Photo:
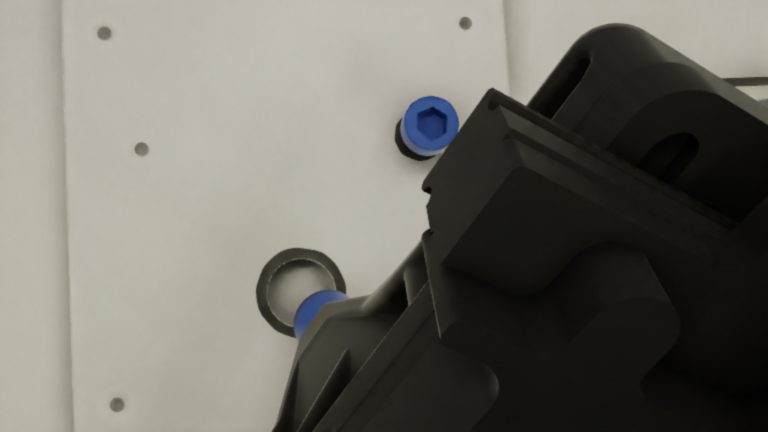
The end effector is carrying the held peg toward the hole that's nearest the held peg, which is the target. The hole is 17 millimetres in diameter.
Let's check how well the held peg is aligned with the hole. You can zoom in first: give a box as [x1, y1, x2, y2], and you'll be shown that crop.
[200, 192, 440, 432]
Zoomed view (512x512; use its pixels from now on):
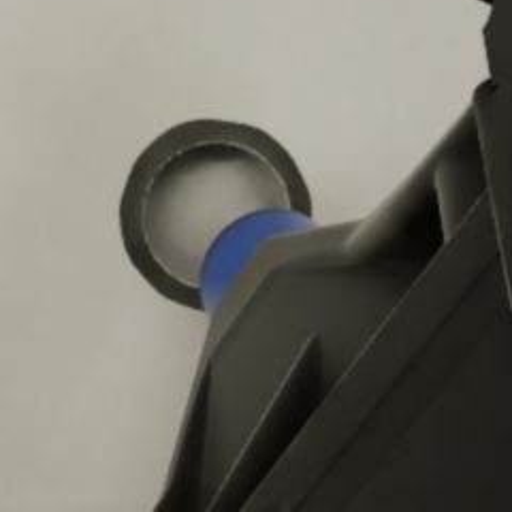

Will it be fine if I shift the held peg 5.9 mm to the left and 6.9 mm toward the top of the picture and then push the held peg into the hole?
No. Tilt the held peg's tail end 12° to the left and 13° toward the top of the picture, pivoting on its leading end. Then make that move, and guide it straight in.
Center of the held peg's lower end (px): (269, 277)
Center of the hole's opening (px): (216, 215)
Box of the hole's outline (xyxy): [141, 140, 291, 290]
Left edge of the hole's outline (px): (140, 215)
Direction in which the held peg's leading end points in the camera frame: [-0.30, -0.14, 0.94]

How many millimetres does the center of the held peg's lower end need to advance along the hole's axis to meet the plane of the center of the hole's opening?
Can't tell exactly when looking along the axis: probably 0 to 12 mm. A side view would help.
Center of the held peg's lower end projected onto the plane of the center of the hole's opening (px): (267, 275)
